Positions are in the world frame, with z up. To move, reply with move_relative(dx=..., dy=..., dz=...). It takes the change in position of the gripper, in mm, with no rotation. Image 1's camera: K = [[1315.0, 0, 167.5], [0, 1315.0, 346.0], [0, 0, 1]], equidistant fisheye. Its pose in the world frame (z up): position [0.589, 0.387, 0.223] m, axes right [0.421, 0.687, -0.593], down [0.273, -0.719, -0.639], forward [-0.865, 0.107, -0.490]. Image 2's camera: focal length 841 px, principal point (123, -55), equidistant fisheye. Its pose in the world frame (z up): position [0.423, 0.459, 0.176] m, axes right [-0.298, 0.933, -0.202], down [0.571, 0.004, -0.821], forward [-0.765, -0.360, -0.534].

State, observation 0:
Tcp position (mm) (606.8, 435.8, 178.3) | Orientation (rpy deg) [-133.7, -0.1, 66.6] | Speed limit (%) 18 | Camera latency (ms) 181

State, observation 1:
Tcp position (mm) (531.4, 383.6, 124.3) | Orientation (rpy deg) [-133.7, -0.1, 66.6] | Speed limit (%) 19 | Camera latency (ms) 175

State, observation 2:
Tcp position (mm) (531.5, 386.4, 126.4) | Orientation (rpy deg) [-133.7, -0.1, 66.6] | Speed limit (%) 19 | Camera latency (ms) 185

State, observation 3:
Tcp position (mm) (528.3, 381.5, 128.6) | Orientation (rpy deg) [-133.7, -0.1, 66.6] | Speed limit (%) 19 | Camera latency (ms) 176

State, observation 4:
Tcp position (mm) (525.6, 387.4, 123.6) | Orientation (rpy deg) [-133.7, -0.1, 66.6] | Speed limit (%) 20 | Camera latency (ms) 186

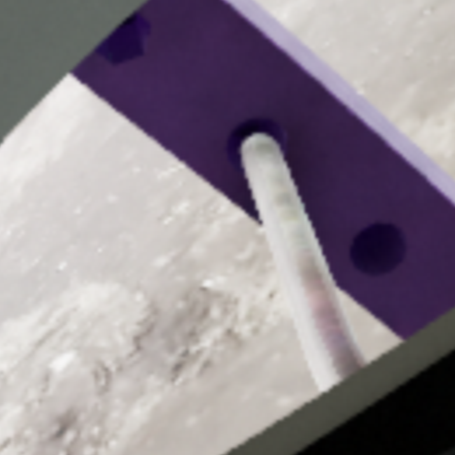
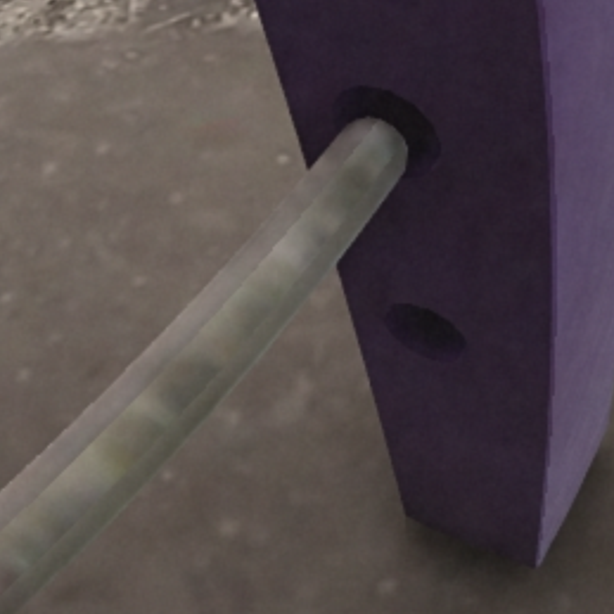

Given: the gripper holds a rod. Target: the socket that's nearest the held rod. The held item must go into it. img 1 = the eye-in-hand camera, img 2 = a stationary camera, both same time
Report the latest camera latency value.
186 ms
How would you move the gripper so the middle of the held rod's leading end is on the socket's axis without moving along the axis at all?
move_relative(dx=0.0, dy=-0.1, dz=-0.2)
